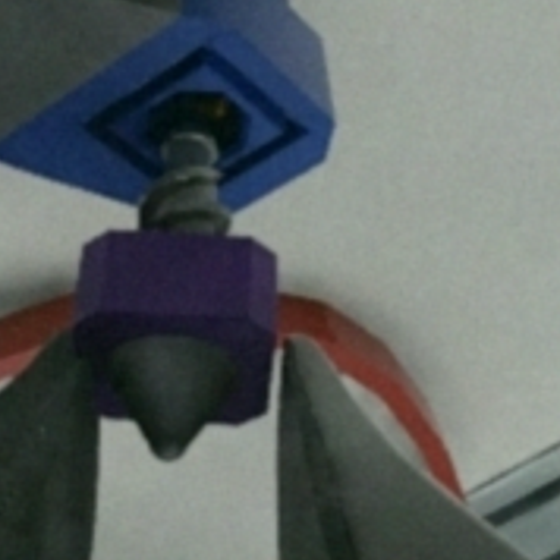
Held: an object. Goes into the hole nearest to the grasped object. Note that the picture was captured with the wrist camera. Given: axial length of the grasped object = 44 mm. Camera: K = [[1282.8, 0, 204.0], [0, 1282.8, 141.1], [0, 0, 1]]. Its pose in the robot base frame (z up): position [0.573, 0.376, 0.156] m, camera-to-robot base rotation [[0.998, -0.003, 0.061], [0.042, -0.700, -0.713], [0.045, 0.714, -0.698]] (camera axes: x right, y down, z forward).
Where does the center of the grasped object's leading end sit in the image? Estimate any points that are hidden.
(190, 136)

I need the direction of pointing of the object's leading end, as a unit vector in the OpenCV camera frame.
[0.05, -0.74, 0.68]

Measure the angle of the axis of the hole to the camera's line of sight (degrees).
45.2

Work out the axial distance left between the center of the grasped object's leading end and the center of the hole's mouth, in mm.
0.5

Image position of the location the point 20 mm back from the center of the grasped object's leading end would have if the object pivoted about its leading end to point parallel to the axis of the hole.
(197, 262)

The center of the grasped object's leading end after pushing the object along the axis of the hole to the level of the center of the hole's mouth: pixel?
(190, 133)

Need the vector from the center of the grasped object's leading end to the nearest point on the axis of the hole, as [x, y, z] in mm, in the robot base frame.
[0.6, 0.6, 0.0]

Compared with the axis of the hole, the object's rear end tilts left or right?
left

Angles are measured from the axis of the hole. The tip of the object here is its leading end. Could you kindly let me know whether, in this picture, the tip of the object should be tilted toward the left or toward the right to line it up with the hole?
The tip should be tilted toward the left.

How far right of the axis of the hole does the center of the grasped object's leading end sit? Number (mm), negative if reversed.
-0.6

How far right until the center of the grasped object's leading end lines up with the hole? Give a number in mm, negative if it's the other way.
0.6

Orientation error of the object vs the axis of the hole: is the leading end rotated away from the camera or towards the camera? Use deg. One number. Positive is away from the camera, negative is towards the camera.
-1.6

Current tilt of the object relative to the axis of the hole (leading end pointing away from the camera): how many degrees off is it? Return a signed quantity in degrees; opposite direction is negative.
-1.6

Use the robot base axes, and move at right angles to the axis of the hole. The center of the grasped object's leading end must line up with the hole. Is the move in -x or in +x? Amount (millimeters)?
0.6 mm +x

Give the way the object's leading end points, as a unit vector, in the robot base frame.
[0.09, 0.03, -1.00]

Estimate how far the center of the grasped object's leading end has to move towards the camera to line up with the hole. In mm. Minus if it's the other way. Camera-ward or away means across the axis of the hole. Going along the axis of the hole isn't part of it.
0.5

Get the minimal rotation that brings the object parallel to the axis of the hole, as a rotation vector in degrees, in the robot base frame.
[-2, 5, 0]

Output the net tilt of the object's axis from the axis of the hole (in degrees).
5.5
